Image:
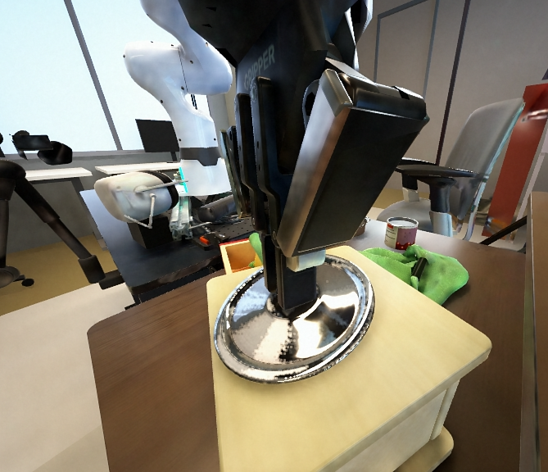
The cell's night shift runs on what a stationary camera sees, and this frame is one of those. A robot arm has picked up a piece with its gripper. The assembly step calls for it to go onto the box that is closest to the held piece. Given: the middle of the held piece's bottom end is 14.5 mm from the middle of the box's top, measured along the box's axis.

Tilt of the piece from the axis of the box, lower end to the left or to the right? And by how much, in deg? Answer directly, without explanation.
right, 11 deg
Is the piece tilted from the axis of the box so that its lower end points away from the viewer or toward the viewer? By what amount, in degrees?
away, 5 deg
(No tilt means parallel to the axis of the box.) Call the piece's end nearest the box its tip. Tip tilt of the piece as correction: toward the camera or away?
As correction, the tip should be tilted 5° toward the camera.
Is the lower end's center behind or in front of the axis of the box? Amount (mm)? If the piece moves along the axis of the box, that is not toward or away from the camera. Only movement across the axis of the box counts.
in front, 12.7 mm
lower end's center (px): (294, 300)
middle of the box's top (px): (322, 304)
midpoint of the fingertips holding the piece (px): (289, 293)
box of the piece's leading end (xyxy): [215, 255, 374, 385]
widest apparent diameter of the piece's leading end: 168 px
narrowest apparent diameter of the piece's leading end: 119 px
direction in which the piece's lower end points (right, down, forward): [0.20, 0.86, 0.47]
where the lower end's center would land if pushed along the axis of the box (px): (295, 318)
